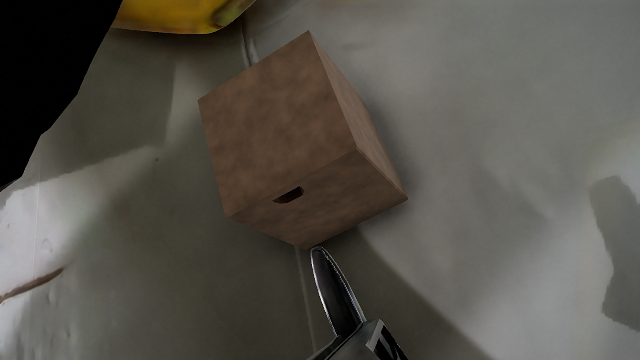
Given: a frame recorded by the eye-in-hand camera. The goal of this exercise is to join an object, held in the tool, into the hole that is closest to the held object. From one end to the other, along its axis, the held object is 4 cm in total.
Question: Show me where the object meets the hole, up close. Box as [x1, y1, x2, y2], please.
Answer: [120, 50, 430, 360]
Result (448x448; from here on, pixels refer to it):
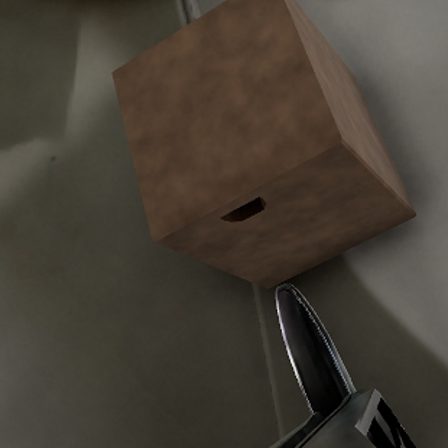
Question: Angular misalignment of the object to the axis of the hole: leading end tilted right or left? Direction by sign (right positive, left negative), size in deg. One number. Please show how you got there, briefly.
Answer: Leading end at (285, 285)
10 mm back along its center line: (311, 344)
If it were straight, that would be at (305, 344)
The difference has a component of 5.8 px right
At about 6.52 px/mm, that's 5.8 / 6.52 = 0.9 mm
Its back end leans asin(0.9 / 10) = 5° that way, so its leading end points left
Final answer: -5
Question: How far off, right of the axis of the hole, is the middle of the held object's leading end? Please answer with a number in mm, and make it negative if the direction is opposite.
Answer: 2.5
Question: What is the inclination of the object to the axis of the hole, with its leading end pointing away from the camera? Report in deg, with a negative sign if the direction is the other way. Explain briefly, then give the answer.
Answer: If it were straight, the object would be seen about 70° from end-on
It's seen about 77° from end-on
Its back end leans 77 - 70 = 7° farther from the camera, so its leading end points closer to the camera
Final answer: -7
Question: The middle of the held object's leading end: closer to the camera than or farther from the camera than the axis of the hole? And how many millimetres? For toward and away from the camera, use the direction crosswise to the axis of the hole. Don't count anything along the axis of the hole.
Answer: closer, 8.8 mm
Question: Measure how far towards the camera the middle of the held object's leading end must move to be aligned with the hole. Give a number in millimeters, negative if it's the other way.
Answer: -8.8
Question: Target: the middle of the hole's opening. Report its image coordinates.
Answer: (246, 211)
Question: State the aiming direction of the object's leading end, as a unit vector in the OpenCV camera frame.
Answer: [-0.39, -0.85, 0.34]
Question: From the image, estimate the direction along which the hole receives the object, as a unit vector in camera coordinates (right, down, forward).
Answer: [-0.30, -0.84, 0.46]
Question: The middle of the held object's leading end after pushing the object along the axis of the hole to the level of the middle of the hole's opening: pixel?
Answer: (252, 185)
